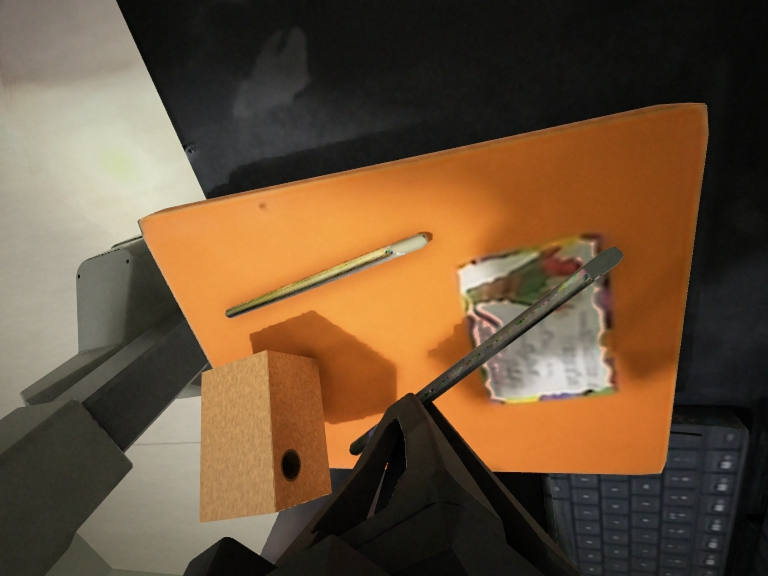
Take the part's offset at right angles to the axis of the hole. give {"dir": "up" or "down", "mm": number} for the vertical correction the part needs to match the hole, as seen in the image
{"dir": "down", "mm": 1}
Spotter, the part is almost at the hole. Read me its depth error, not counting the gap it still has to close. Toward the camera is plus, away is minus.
-5 mm
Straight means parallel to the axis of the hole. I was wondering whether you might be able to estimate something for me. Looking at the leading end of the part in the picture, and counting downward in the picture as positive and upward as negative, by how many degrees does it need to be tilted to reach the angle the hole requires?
-20°
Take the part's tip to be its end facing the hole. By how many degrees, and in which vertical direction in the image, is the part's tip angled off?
20° down
